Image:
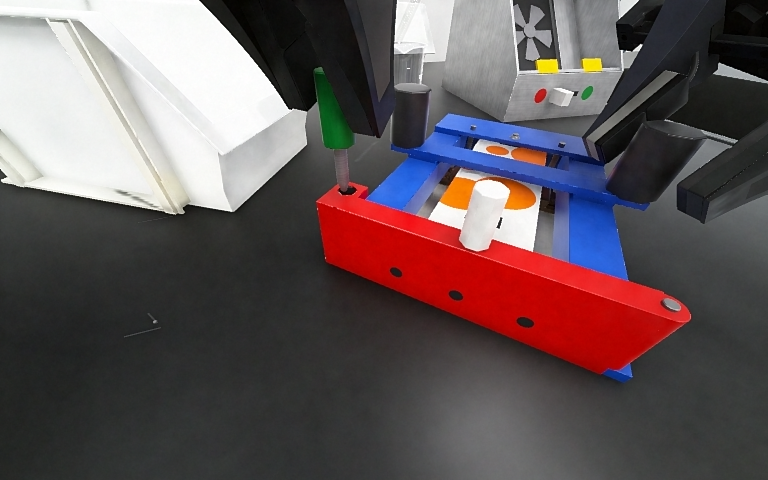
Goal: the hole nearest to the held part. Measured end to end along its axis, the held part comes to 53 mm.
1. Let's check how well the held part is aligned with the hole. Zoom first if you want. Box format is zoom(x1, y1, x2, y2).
zoom(290, 120, 390, 220)
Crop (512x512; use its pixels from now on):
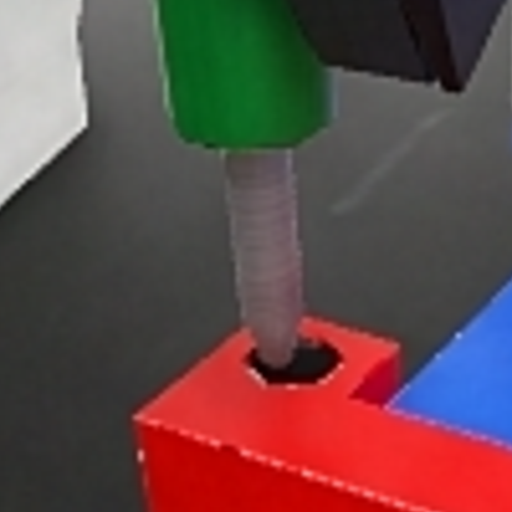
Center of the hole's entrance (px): [294, 359]
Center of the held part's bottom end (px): [277, 360]
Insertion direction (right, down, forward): [-0.03, 0.74, 0.67]
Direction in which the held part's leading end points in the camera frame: [-0.01, 0.75, 0.66]
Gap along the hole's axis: 1.7 mm
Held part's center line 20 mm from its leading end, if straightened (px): [262, 167]

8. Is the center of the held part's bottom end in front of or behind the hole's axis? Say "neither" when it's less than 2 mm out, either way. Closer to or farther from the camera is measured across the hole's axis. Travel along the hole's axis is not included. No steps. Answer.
In front

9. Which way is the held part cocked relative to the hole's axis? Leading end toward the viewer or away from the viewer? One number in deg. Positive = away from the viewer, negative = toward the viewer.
-0.8
